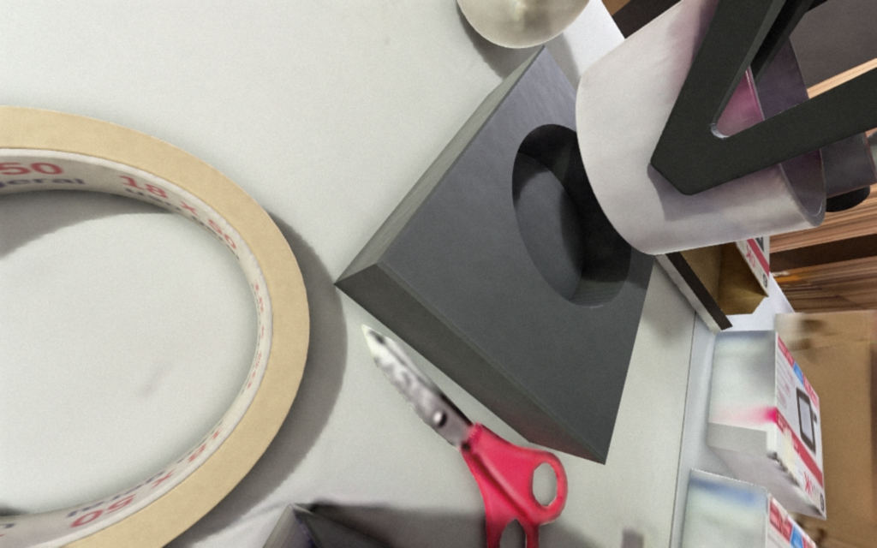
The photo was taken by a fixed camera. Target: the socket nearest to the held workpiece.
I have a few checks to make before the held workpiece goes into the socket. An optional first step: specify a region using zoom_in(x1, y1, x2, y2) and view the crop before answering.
zoom_in(377, 0, 877, 500)
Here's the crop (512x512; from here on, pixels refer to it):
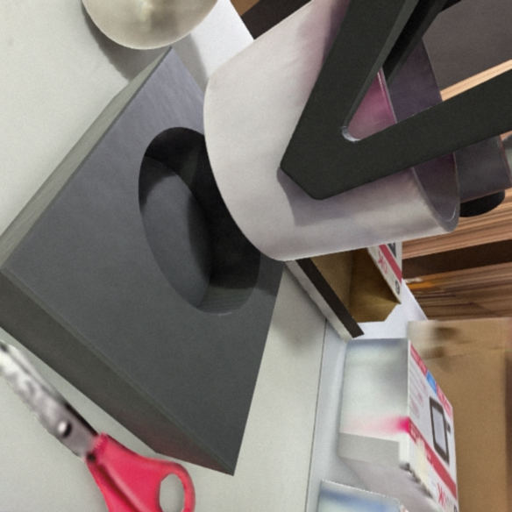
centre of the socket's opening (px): (207, 218)
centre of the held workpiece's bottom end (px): (265, 160)
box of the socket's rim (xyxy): [138, 127, 260, 314]
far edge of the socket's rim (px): (250, 199)
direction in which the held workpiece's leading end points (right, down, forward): [-0.55, 0.14, 0.82]
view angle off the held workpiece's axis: 67.9 deg
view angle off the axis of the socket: 59.2 deg
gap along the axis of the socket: 22 mm
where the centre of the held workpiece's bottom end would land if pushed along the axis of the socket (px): (214, 183)

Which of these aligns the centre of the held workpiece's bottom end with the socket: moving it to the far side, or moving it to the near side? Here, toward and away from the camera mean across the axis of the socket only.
near side

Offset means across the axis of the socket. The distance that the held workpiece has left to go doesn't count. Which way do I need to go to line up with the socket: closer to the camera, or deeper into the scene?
Closer to the camera.

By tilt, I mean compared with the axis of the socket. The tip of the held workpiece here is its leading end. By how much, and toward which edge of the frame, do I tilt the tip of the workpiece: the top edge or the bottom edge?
1.6° toward the bottom edge
